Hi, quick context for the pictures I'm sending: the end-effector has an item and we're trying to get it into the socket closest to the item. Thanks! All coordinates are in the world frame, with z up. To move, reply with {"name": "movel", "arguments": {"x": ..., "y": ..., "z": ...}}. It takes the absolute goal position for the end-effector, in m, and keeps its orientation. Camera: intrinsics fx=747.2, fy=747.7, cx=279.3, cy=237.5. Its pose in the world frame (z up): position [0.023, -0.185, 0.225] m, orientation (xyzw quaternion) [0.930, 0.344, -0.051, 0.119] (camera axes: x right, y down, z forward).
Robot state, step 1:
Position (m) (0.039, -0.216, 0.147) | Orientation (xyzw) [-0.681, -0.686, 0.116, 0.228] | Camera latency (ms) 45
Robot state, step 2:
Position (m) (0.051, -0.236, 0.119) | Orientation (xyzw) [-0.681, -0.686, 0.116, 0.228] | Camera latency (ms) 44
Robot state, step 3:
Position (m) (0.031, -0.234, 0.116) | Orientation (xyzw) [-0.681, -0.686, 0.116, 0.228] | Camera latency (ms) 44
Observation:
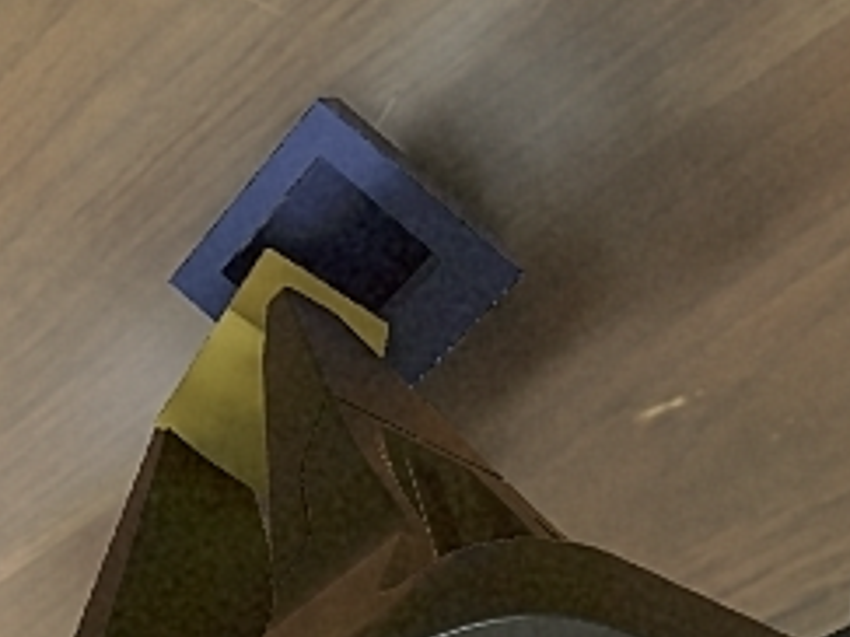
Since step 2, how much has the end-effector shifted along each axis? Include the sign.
(-0.020, 0.002, -0.003)
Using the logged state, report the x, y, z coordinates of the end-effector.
(0.031, -0.234, 0.116)
